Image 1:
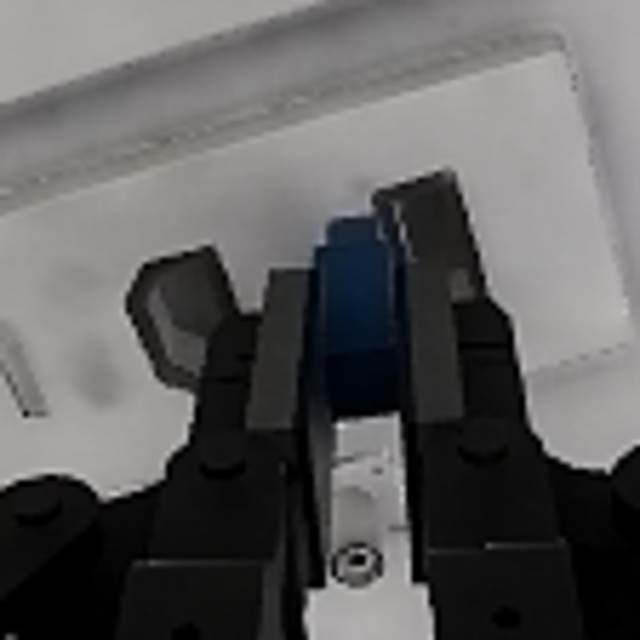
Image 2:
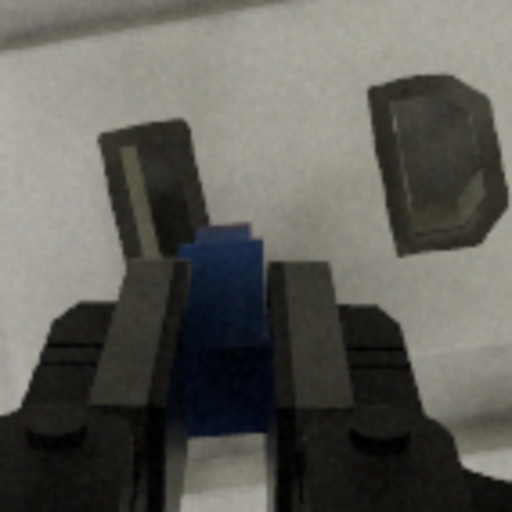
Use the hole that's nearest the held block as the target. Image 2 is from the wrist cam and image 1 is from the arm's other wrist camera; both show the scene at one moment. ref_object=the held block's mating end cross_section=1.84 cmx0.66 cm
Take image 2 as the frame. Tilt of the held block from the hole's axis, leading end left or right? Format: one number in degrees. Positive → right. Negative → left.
-4
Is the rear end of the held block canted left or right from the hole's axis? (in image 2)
Right
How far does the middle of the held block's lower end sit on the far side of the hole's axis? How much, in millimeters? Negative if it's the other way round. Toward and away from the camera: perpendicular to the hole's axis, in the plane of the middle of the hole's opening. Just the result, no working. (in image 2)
1.9
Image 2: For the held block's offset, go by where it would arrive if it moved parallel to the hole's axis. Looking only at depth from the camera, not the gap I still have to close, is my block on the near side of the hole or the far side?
It's on the far side.
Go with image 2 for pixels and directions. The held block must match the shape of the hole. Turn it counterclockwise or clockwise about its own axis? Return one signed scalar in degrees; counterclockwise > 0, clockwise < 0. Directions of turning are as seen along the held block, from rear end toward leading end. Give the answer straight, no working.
6
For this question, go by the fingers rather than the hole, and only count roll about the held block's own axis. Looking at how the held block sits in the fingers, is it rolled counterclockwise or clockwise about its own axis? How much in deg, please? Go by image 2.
Counterclockwise, 6°
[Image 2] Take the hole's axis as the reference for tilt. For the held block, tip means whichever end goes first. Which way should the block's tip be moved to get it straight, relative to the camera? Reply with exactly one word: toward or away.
toward
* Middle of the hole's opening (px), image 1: (434, 253)
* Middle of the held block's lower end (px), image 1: (364, 276)
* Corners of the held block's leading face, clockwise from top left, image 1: (328, 219), (377, 212), (399, 330), (352, 337)
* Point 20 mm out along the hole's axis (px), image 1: (450, 324)
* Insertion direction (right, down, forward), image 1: [-0.14, -0.53, 0.83]
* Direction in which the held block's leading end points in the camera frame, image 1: [-0.06, -0.55, 0.83]
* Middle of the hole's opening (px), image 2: (160, 212)
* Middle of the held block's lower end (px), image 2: (230, 296)
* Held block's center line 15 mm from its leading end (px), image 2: (228, 347)
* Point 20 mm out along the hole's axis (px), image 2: (135, 269)
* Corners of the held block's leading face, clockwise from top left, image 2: (196, 226), (250, 222), (263, 364), (210, 368)
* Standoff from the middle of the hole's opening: 14.2 mm
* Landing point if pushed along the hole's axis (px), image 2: (240, 253)
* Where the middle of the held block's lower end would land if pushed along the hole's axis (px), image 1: (357, 227)
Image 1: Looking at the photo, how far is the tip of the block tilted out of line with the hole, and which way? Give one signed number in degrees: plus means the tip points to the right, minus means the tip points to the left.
5°
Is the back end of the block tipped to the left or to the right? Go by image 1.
left
